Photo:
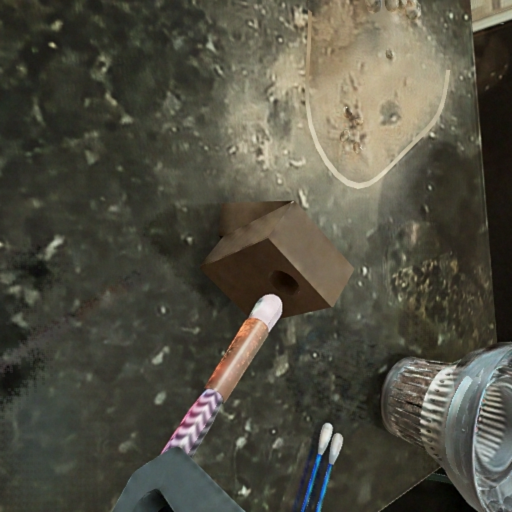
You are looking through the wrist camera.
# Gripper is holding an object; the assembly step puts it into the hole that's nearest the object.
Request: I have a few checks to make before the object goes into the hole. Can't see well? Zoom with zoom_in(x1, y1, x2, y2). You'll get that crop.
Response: zoom_in(200, 220, 350, 370)
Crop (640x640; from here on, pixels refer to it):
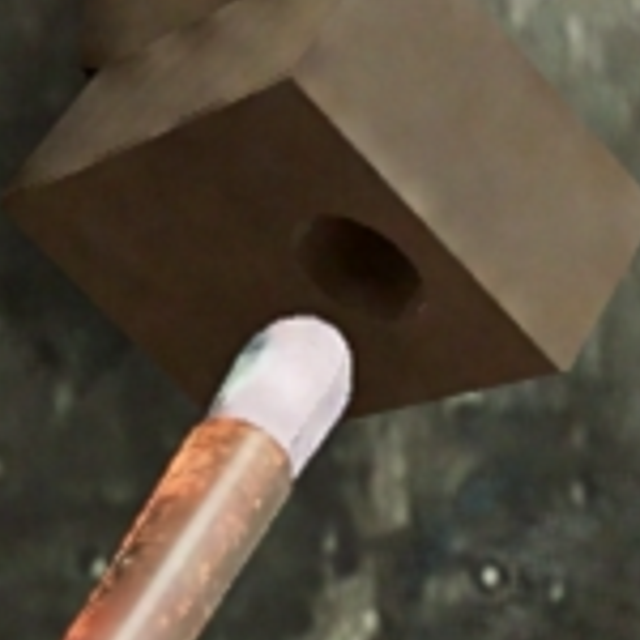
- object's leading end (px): (321, 334)
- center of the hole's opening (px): (357, 268)
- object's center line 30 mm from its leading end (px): (164, 584)
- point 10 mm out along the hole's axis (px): (304, 349)
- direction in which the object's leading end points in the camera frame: [0.42, -0.58, 0.70]
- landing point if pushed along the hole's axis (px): (377, 249)
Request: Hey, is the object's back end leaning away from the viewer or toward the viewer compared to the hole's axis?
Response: toward
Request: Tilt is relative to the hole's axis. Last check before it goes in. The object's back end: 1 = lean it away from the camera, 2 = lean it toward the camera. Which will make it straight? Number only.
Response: 1
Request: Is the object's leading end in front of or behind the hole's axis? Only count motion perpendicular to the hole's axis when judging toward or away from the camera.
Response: in front
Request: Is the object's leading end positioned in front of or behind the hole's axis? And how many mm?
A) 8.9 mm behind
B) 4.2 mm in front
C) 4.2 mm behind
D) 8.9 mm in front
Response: B
